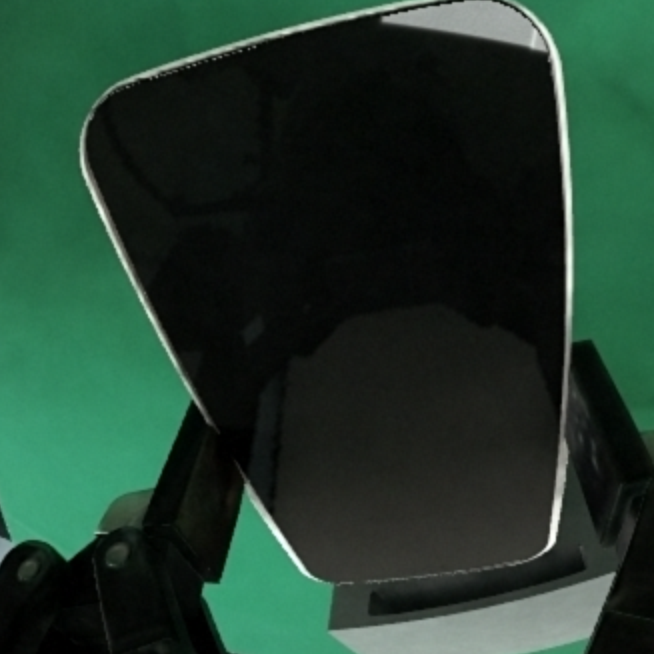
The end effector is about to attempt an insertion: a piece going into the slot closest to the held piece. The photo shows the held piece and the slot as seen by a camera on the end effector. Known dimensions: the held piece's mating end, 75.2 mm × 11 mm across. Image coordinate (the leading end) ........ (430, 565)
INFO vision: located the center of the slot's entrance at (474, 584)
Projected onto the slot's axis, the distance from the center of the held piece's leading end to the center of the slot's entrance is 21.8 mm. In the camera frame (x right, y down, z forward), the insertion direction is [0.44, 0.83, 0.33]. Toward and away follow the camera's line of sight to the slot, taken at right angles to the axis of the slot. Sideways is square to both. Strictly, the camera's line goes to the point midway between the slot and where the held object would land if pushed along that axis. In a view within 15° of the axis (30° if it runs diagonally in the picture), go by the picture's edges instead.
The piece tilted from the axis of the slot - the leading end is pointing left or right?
Left
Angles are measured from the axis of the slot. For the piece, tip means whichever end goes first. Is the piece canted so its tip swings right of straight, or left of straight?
Left
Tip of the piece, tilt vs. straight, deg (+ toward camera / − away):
-10°
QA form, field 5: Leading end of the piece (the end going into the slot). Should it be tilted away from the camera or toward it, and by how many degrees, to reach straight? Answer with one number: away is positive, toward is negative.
-10°
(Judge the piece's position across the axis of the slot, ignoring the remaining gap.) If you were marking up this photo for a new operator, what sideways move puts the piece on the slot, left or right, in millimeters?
Right, 7.7 mm
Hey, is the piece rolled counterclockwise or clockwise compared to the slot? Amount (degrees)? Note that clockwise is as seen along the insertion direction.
Counterclockwise, 2°
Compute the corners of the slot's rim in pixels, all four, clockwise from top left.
(370, 588), (581, 539), (589, 569), (367, 617)
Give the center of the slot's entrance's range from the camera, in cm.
18.6 cm
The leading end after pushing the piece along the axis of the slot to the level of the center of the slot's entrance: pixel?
(451, 592)
